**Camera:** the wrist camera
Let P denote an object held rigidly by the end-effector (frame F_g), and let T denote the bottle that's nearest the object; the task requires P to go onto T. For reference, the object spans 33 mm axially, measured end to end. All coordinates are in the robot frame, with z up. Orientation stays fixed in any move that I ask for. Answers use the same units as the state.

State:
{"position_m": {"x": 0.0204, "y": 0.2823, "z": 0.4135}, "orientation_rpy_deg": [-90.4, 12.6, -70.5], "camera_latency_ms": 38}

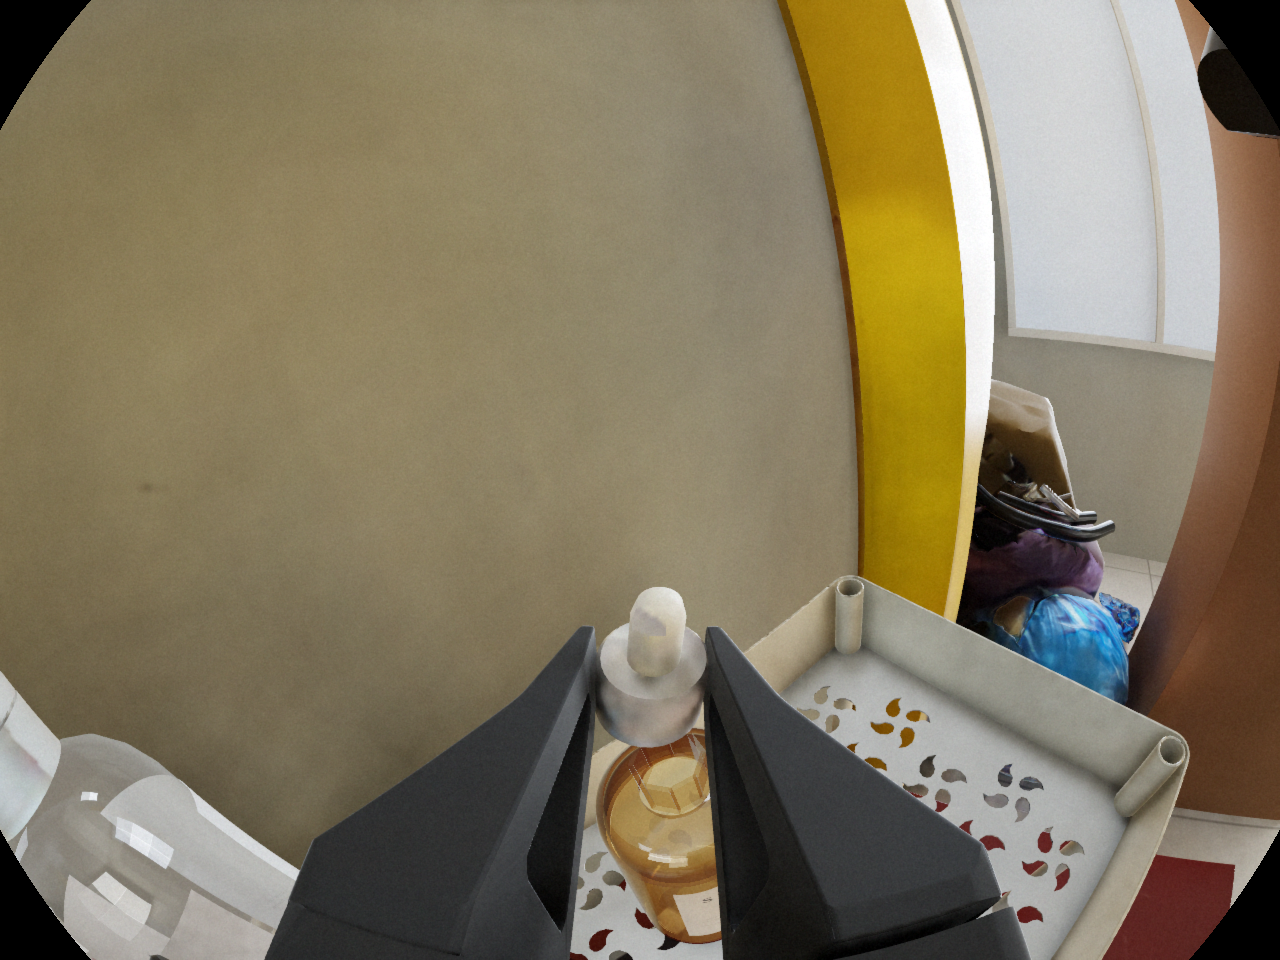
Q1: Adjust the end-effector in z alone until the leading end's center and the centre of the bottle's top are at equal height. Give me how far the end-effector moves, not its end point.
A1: {"x": 0.0000, "y": 0.0000, "z": -0.0193}

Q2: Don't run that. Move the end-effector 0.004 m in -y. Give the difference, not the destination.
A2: {"x": 0.0000, "y": -0.0040, "z": 0.0000}
